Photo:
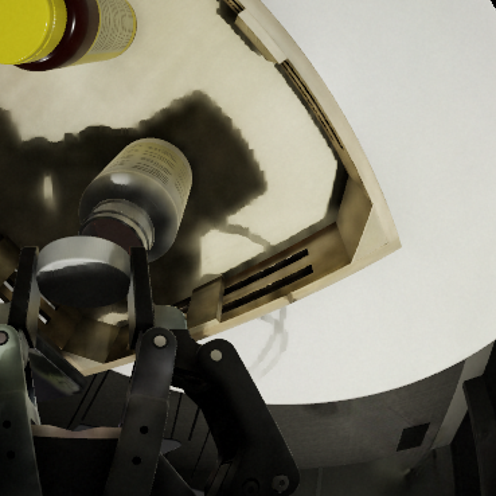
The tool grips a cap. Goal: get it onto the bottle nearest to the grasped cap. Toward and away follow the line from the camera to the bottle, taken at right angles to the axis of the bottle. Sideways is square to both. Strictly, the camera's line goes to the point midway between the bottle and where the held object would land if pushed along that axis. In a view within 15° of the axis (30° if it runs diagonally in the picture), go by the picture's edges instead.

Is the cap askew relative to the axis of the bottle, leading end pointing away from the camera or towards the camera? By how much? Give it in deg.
10° towards
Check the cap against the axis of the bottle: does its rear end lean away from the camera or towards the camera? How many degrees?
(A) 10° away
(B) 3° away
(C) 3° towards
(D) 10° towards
A
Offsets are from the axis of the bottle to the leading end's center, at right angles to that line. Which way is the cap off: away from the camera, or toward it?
toward
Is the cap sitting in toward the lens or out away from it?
in
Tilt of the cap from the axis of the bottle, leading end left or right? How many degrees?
25° left
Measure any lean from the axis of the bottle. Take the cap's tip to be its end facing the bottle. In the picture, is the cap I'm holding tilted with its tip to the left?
Yes
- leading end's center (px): [84, 264]
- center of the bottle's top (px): [110, 247]
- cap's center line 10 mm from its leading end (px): [83, 285]
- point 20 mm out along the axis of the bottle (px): [95, 272]
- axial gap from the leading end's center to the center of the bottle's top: 23.8 mm
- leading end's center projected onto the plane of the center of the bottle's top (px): [103, 236]
